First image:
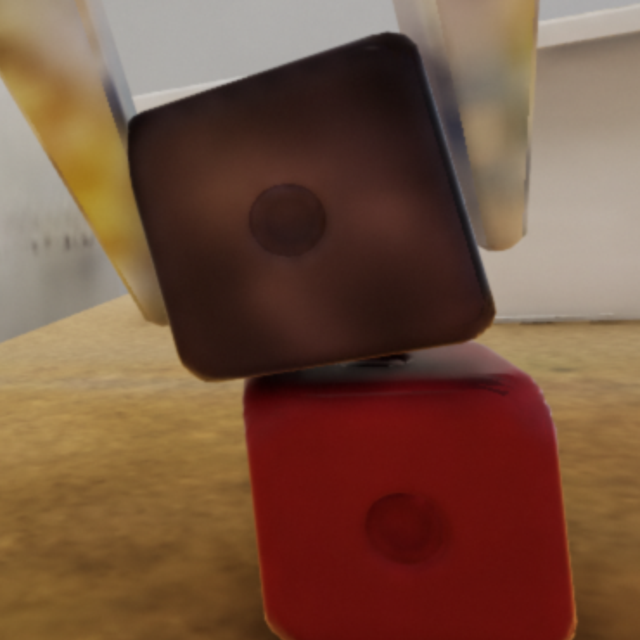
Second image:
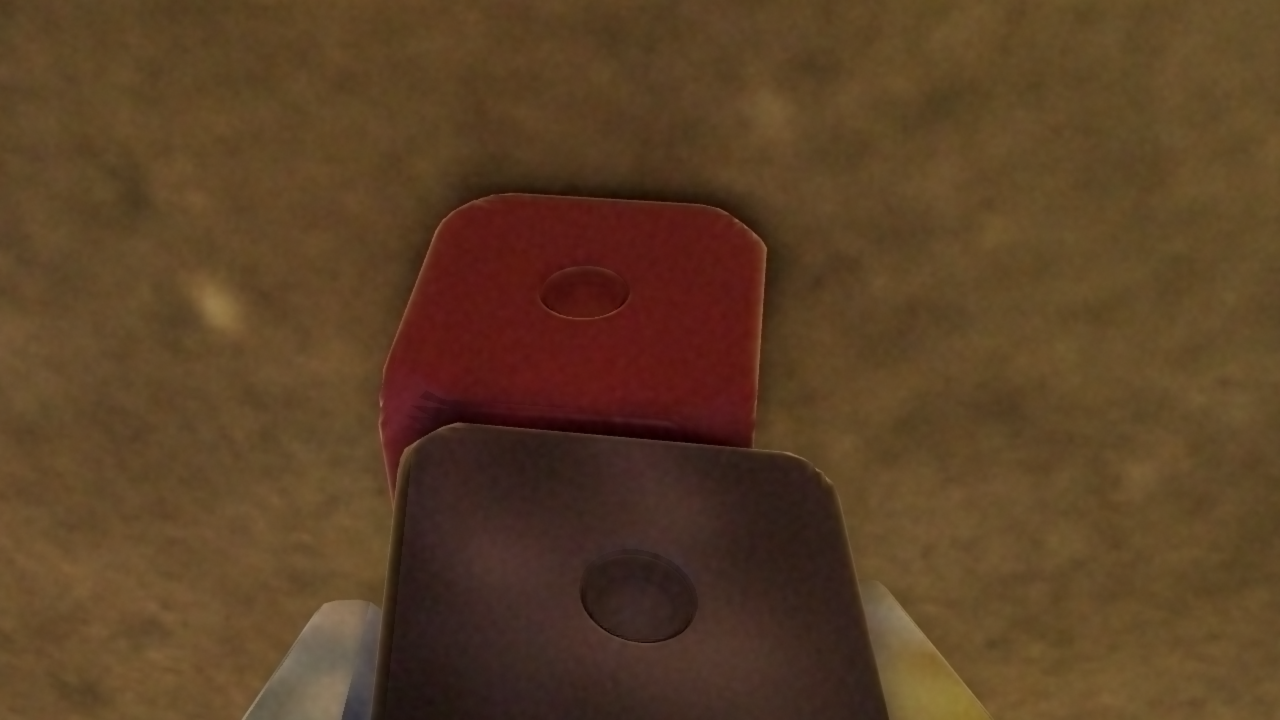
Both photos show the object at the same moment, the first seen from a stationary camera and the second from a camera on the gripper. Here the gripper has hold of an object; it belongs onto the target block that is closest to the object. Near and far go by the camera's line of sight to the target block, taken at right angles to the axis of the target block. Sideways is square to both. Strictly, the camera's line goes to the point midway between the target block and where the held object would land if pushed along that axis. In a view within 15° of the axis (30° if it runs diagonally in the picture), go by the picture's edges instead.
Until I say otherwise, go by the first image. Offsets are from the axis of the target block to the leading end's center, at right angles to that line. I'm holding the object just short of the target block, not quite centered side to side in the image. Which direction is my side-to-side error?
Leftward.
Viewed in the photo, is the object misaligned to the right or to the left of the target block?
Left
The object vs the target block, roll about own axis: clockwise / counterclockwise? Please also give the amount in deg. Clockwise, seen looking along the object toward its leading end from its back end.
10 deg clockwise
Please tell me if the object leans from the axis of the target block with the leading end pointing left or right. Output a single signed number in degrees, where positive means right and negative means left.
+9
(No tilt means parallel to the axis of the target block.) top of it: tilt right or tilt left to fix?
right
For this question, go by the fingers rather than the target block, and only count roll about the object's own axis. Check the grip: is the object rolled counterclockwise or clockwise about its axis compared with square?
Clockwise
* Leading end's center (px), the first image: (343, 338)
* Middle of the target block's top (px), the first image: (371, 359)
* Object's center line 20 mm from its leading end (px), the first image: (301, 194)
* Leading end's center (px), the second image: (594, 566)
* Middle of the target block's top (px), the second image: (564, 541)
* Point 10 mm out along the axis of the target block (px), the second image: (546, 628)
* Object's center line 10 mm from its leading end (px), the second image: (597, 657)
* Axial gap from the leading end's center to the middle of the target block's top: 3 mm
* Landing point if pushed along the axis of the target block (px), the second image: (598, 541)
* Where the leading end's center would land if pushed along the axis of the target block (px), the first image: (345, 360)
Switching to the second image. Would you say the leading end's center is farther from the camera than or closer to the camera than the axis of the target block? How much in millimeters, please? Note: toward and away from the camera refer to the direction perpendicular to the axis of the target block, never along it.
1 mm closer
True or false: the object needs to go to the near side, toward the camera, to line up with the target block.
False
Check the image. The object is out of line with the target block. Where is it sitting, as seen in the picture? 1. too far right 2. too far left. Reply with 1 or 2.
1
